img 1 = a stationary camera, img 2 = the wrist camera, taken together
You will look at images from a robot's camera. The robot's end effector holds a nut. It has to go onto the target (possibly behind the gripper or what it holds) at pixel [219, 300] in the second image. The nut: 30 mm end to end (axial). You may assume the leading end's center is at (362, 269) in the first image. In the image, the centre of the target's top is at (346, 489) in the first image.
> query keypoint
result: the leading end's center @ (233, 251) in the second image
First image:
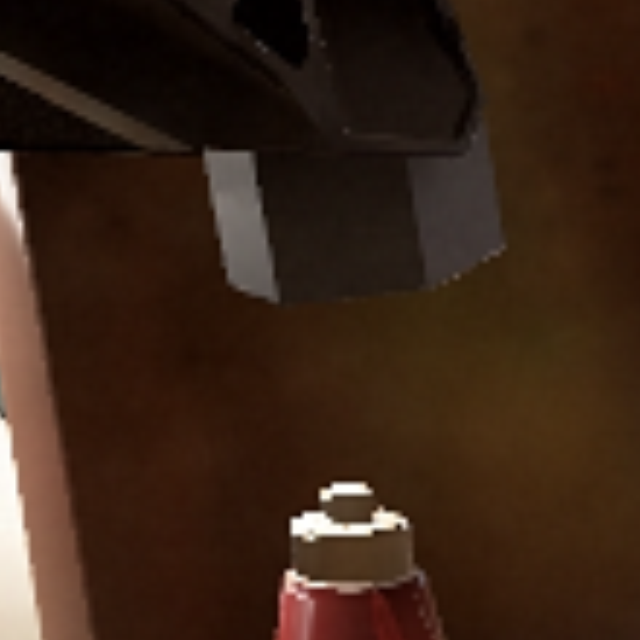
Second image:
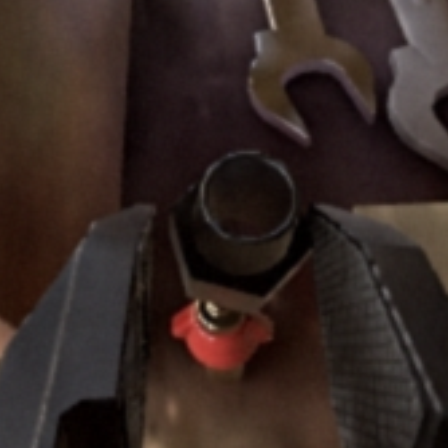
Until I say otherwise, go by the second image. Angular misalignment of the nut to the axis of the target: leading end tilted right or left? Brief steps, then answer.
Leading end at (233, 251)
30 mm back along its center line: (250, 196)
If it were straight, that would be at (231, 166)
The difference has a component of 17.4 px right
At about 6.8 px/mm, that's 17.4 / 6.8 = 2.6 mm
Its top leans asin(2.6 / 30) = 5° that way, so its leading end points left
Final answer: left
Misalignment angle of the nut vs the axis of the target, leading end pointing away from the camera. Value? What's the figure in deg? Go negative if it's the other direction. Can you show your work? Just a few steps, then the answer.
Leading end at (233, 251)
30 mm back along its center line: (250, 196)
If it were straight, that would be at (231, 166)
The difference has a component of 28.9 px toward the camera
At about 5.73 px/mm, that's 28.9 / 5.73 = 5.0 mm
Its top leans asin(5.0 / 30) = 10° that way, so its leading end points away from the camera
Final answer: 10
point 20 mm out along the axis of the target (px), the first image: (327, 280)
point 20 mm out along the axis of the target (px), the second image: (217, 262)
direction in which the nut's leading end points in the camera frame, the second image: [0.06, 0.38, 0.92]
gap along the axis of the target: 20.9 mm
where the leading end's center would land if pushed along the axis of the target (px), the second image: (233, 292)
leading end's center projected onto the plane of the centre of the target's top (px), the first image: (382, 491)
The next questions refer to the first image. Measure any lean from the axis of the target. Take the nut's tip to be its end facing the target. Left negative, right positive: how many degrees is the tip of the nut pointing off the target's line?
5°
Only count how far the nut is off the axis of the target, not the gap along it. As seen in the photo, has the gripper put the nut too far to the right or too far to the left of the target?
It has put it too far to the right.
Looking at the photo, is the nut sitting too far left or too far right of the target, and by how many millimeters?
Too far right, 3.2 mm
